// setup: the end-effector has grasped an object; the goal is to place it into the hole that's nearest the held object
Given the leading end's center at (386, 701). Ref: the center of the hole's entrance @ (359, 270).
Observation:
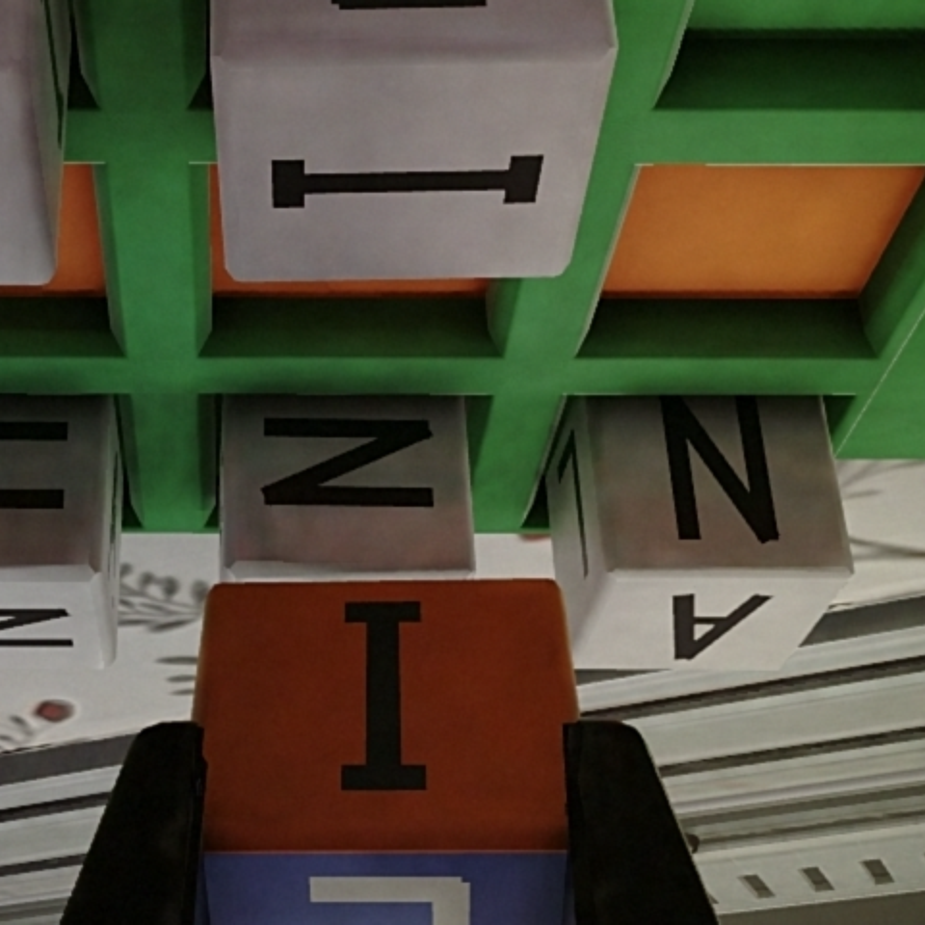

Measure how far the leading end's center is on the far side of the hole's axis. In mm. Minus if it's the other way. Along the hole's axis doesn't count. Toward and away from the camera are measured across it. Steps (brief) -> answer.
Leading end at (386, 701), hole at (359, 270)
Gap along the axis ≈ 35.3 mm
Pushed straight in, it lands at (365, 220)
Its miss has a component of 49.4 px toward the camera
Scale that way ≈ 8.34 px/mm
Offset = 49.4 / 8.34 = 5.9 mm
=> -5.9

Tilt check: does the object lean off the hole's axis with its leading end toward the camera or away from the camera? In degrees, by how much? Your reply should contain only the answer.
Away, 26°

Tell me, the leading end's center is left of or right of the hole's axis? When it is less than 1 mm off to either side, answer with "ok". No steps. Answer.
ok

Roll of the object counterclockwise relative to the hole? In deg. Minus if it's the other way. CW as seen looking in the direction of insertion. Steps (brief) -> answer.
Across its leading end, its midline runs from (218, 702) to (556, 699)
Matched to the hole, that would run from (218, 691) to (555, 710)
So it's rolled about 5° counterclockwise
=> 5

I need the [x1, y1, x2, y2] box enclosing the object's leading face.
[205, 566, 562, 819]

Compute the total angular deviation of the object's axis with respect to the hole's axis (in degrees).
26°
